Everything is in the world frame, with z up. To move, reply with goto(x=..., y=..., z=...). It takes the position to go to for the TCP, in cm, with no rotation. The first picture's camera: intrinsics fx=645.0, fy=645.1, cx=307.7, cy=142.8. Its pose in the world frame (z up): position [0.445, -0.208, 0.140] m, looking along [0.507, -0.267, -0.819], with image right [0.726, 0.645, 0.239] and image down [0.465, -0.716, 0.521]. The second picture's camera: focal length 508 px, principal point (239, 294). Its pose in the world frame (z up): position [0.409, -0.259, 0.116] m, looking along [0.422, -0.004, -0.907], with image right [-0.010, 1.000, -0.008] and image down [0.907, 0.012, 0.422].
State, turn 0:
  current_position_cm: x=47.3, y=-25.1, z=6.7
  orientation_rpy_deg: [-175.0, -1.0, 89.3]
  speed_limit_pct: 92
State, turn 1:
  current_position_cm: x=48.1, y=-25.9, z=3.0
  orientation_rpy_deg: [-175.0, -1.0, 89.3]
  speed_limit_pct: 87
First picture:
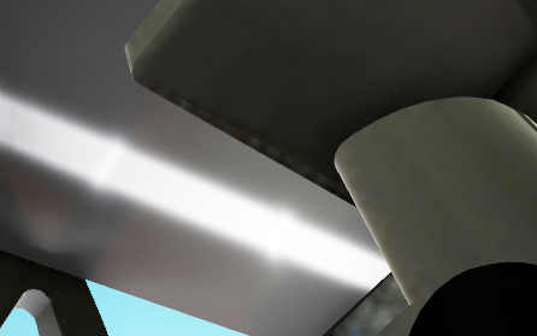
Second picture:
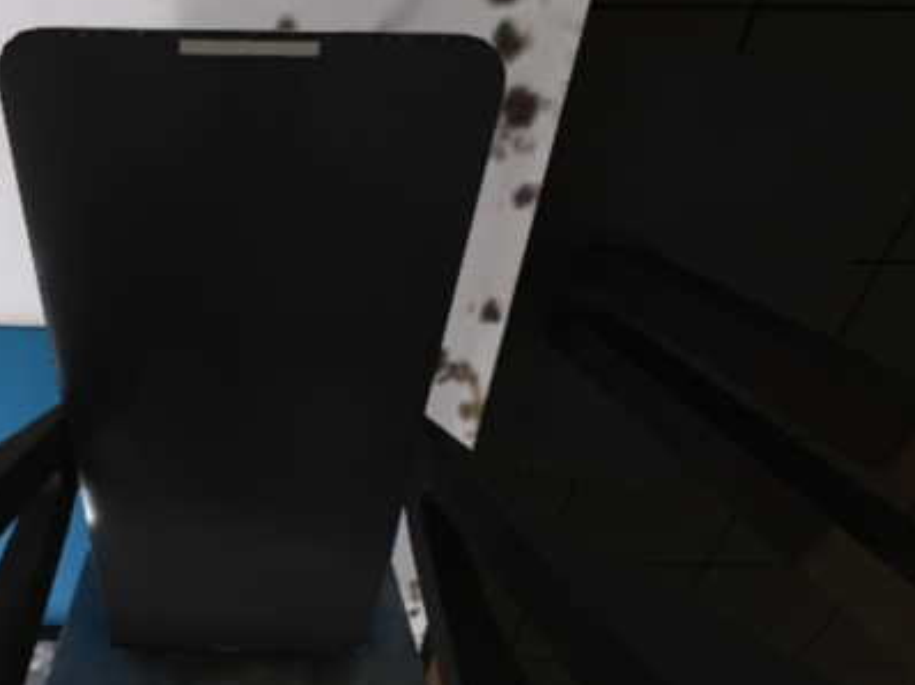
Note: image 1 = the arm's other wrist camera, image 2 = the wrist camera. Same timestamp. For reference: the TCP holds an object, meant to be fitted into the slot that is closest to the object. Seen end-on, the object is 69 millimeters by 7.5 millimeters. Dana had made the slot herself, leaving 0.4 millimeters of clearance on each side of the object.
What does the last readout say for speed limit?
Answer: 87%
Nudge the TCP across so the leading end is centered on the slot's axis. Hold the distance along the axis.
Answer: goto(x=48.1, y=-25.9, z=3.0)
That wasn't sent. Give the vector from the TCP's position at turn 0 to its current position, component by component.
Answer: x=0.8, y=-0.8, z=-3.7
